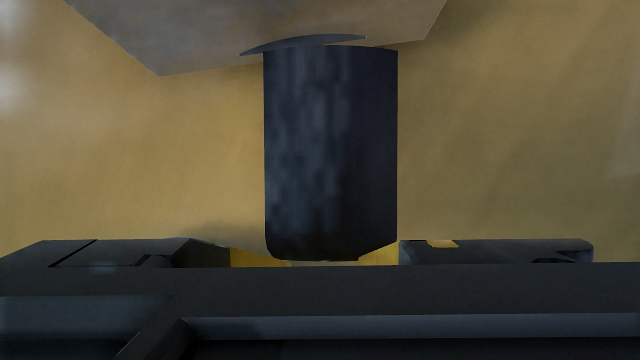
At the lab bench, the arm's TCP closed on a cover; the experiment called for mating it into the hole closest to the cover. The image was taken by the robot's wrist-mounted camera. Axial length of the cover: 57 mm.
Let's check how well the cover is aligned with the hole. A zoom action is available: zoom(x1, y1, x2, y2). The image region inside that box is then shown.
zoom(150, 0, 510, 360)
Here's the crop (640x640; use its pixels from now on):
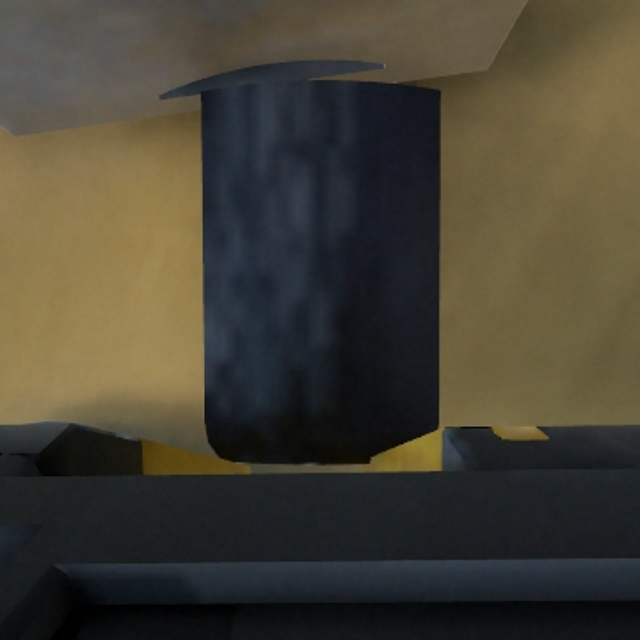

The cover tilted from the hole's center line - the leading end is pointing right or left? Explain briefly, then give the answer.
Leading end at (321, 86)
50 mm back along its center line: (320, 419)
If it were straight, that would be at (370, 422)
The difference has a component of 48.5 px left
At about 6.79 px/mm, that's 48.5 / 6.79 = 7.1 mm
Its back end leans asin(7.1 / 50) = 8° that way, so its leading end points right
Final answer: Right

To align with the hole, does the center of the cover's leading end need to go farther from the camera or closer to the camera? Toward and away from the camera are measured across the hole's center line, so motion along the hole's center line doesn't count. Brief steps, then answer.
Leading end at (321, 86), hole at (270, 74)
Gap along the axis ≈ 5.6 mm
Pushed straight in, it lands at (315, 50)
Its miss has a component of 16.0 px closer to the camera
Scale that way ≈ 3.1 px/mm
Offset = 16.0 / 3.1 = 5.2 mm
Final answer: Farther

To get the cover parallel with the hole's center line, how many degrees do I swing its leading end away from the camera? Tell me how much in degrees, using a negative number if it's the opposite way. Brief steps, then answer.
If it were straight, the cover would be seen about 66° from end-on
It's seen about 73° from end-on
Its back end leans 73 - 66 = 7° farther from the camera, so its leading end points closer to the camera
Final answer: 7
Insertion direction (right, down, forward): [-0.14, -0.99, 0.09]
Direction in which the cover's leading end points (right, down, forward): [0.00, -1.00, -0.05]
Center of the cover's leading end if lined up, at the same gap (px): (275, 108)
